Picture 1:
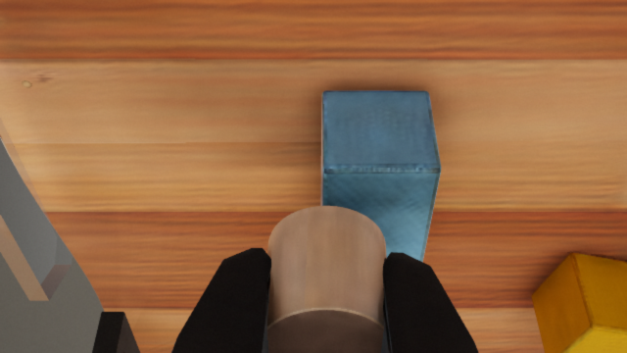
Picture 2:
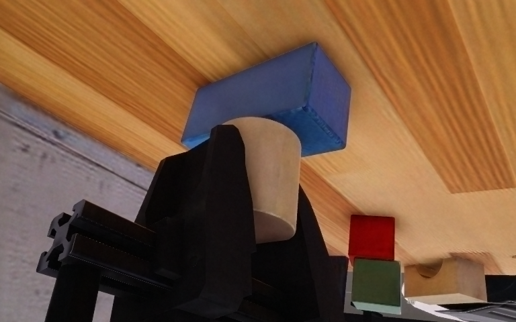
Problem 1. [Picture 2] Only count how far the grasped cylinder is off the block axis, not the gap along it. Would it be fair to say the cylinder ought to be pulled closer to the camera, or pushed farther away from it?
pushed

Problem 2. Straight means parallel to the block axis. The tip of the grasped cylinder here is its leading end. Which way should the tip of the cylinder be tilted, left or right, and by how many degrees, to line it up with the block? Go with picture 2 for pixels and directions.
Right, 3 degrees

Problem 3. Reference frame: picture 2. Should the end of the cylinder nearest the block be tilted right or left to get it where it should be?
right

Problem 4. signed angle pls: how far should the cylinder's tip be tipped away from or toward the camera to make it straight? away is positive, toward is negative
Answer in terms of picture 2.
-5°

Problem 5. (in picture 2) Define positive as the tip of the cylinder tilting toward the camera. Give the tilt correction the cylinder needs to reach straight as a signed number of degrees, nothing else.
5
